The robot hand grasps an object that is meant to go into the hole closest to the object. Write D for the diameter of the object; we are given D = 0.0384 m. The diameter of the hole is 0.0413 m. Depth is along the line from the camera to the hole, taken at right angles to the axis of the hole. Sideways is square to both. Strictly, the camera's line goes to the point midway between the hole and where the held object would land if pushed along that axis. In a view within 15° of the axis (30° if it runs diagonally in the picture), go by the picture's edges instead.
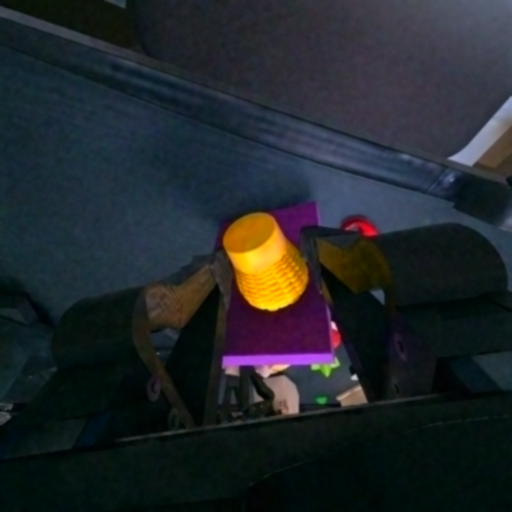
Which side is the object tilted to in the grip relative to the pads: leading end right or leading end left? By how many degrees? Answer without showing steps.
9° right
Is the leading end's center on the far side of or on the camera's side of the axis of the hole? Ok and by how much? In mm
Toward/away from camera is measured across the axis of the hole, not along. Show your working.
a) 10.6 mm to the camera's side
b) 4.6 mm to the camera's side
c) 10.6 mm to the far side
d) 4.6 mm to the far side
Leading end at (275, 280), hole at (275, 281)
Gap along the axis ≈ 14.0 mm
Pushed straight in, it lands at (282, 293)
Its miss has a component of 13.9 px towards the camera
Scale that way ≈ 1.31 px/mm
Offset = 13.9 / 1.31 = 10.6 mm
=> a
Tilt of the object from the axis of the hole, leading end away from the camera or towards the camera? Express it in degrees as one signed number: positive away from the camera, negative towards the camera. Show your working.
If it were straight, the object would be seen about 39° from end-on
It's seen about 40° from end-on
Its rear end leans 40 - 39 = 1° away from the camera, so its leading end points towards the camera
=> -1
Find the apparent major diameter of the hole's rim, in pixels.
65
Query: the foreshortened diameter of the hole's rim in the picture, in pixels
52
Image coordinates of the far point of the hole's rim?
(264, 260)
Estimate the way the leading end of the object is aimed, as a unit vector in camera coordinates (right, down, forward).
[0.36, 0.64, 0.68]
